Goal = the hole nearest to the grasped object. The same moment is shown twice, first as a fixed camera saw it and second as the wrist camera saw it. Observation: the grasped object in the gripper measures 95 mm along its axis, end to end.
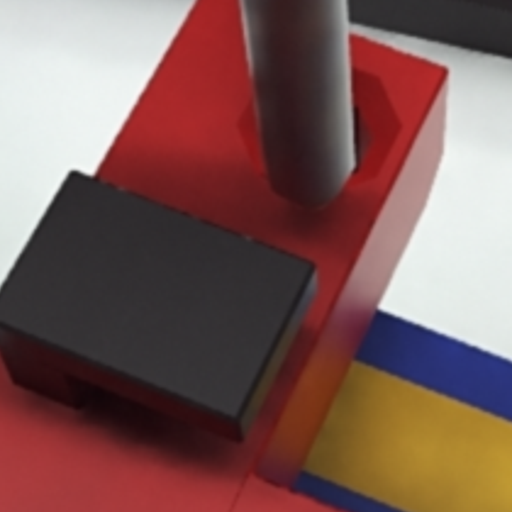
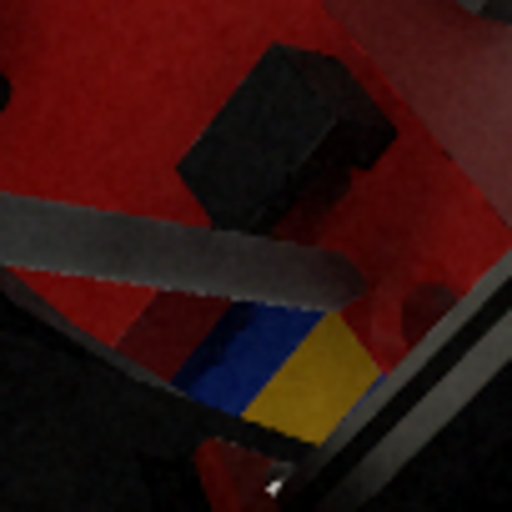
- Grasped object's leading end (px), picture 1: [311, 199]
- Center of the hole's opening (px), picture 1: [319, 125]
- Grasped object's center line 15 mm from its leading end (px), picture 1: [300, 84]
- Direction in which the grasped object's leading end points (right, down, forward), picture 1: [-0.01, 0.52, 0.85]
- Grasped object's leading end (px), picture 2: [359, 286]
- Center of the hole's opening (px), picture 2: [418, 318]
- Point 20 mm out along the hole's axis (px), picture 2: [289, 300]
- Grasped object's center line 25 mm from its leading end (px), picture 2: [199, 260]
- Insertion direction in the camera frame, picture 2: [0.72, 0.20, 0.66]
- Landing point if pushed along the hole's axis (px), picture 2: [367, 287]
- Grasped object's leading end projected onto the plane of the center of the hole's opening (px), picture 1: [312, 208]
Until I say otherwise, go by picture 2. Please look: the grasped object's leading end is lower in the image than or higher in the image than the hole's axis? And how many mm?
Higher, 2 mm
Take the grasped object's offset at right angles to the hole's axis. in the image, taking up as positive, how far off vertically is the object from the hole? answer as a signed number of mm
+2 mm
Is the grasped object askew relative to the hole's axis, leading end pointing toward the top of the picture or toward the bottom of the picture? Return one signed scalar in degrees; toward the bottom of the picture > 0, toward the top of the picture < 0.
0
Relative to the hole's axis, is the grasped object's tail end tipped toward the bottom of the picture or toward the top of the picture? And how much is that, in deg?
0°
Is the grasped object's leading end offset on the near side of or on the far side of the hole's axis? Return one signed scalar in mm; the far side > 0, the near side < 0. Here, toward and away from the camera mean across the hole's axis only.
7
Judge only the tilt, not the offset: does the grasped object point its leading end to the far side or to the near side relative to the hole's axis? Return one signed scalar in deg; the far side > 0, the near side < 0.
1
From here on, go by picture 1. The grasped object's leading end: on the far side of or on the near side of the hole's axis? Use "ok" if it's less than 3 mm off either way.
Near side
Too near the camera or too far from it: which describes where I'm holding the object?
Too near the camera.
